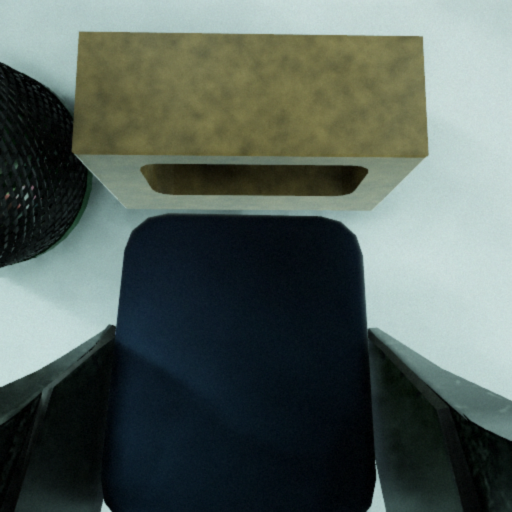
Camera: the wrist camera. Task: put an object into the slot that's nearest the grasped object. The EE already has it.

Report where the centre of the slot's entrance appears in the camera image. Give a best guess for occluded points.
[254, 181]
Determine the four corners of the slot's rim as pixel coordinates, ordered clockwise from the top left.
[135, 163], [373, 165], [350, 196], [155, 194]
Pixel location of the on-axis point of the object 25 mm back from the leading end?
[243, 310]
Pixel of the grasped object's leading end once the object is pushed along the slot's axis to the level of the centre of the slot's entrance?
[245, 173]
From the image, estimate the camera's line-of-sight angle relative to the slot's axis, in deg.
73
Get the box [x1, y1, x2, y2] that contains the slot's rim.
[135, 163, 373, 196]
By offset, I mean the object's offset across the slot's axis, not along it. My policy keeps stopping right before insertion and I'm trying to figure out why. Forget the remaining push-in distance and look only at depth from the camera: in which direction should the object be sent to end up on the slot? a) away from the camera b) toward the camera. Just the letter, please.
a
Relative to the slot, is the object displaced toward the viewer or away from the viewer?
Toward the viewer
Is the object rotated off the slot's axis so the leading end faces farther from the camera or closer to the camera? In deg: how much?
11° farther
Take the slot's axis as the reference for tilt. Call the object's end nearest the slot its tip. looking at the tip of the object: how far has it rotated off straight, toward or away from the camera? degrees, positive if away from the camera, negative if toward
+11°
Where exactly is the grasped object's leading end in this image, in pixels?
[244, 228]
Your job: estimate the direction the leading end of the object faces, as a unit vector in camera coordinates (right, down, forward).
[0.01, -0.94, 0.33]
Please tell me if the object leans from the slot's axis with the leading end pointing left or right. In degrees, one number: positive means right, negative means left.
1
